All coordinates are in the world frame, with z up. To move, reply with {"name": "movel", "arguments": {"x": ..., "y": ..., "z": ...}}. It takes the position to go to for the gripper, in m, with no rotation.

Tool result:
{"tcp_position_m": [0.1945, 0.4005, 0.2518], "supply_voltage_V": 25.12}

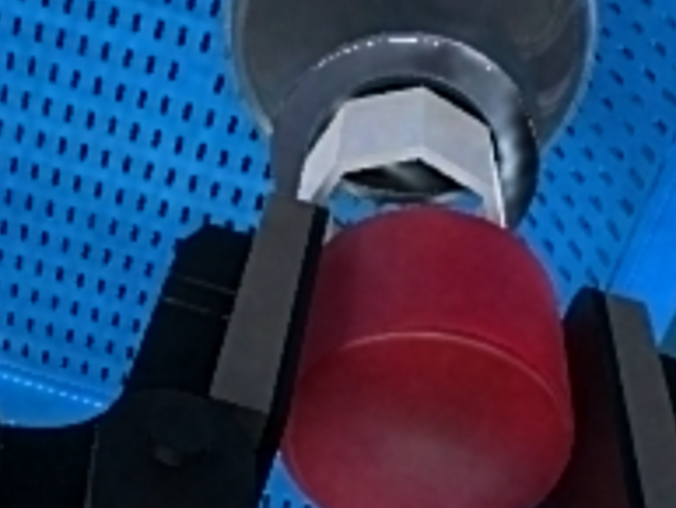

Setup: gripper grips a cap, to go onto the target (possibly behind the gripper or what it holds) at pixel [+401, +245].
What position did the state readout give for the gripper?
[0.1945, 0.4005, 0.2518]
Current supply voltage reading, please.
25.12 V
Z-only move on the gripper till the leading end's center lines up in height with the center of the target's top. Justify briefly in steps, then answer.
Now at [0.1945, 0.4005, 0.2518]
Move by [0.0000, 0.0000, -0.0035]
x: 0.1945 + 0.0000 = 0.1945
y: 0.4005 + 0.0000 = 0.4005
z: 0.2518 - 0.0035 = 0.2483
So: {"name": "movel", "arguments": {"x": 0.1945, "y": 0.4005, "z": 0.2483}}
